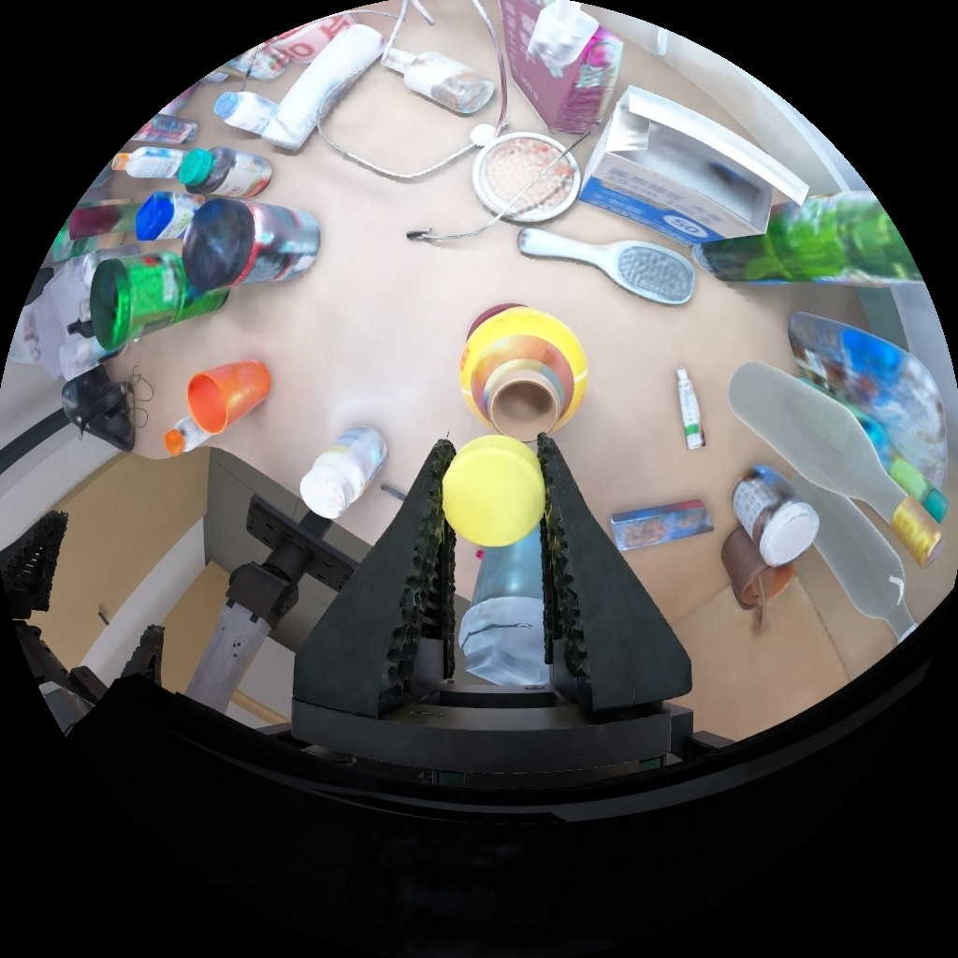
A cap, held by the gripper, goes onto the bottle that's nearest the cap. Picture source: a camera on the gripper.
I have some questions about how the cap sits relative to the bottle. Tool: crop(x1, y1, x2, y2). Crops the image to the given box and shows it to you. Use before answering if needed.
crop(470, 350, 740, 620)
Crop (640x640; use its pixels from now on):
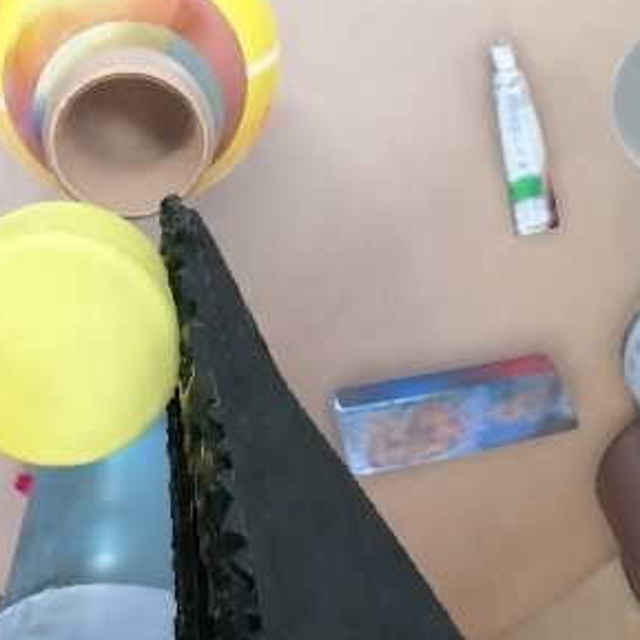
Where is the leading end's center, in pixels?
[62, 312]
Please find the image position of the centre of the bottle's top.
[128, 146]
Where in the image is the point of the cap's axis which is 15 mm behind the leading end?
[54, 353]
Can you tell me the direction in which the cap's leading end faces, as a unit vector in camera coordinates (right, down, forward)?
[0.11, -0.32, 0.94]
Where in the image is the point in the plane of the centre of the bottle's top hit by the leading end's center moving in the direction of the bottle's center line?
[74, 233]
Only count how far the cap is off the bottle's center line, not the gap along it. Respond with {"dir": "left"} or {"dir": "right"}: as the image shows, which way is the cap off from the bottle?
{"dir": "left"}
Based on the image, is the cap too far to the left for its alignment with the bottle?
Yes
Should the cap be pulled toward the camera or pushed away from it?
pulled
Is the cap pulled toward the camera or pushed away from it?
pushed
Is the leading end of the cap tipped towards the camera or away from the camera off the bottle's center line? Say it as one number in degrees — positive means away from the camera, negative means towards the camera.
13
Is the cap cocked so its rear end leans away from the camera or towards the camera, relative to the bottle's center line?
Towards
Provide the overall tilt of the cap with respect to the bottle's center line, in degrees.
13°
